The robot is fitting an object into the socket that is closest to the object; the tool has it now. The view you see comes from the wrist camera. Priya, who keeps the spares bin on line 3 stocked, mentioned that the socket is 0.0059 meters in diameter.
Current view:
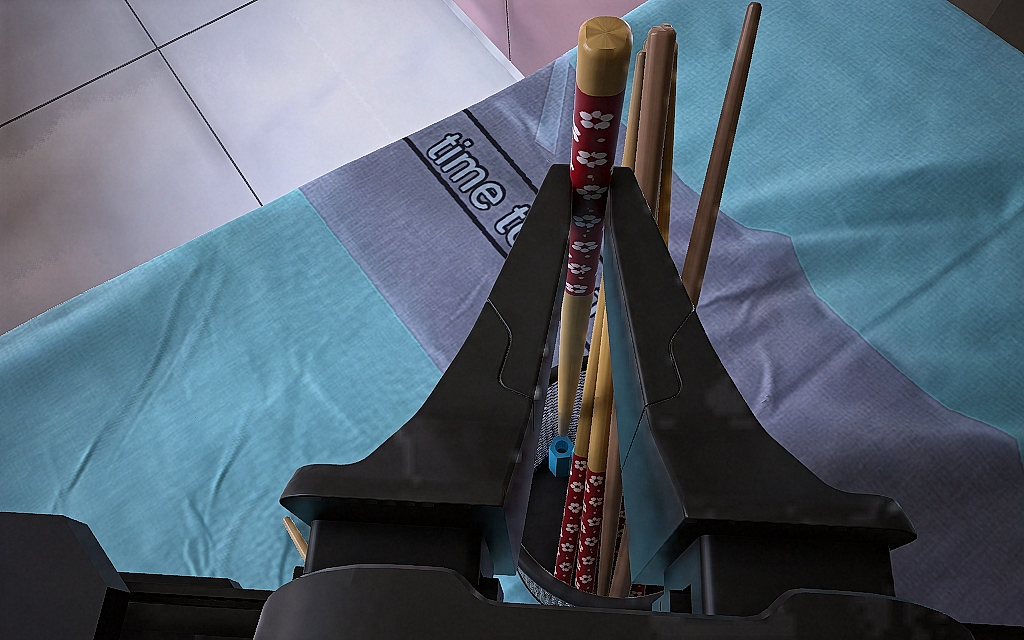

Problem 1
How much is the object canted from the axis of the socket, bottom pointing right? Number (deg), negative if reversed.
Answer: -1

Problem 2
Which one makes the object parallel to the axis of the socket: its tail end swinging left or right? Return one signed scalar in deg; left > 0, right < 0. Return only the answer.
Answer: 1

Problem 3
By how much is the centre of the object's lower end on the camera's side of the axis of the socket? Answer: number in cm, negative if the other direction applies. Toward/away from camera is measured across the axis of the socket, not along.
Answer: -0.05

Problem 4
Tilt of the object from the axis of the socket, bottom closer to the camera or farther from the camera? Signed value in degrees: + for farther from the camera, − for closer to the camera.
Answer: 4

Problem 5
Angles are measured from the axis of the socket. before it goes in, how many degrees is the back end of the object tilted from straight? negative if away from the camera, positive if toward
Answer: +4°

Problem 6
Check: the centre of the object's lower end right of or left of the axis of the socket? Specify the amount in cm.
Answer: 0.00 cm

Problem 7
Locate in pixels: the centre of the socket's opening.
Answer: (561, 446)

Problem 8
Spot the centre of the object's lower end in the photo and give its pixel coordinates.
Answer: (562, 433)

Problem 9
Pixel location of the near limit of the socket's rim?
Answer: (561, 453)

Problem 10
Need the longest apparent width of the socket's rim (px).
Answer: 14

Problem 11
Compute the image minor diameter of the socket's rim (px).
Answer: 13

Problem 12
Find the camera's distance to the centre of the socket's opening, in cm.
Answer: 35.3 cm

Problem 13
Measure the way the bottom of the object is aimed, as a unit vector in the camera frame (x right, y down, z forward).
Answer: [0.03, 0.37, 0.93]

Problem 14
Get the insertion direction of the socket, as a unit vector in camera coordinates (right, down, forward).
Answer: [0.04, 0.43, 0.90]

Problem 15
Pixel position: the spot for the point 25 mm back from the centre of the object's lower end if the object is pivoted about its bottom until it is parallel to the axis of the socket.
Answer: (563, 414)

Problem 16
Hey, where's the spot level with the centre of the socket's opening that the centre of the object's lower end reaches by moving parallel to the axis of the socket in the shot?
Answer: (561, 445)
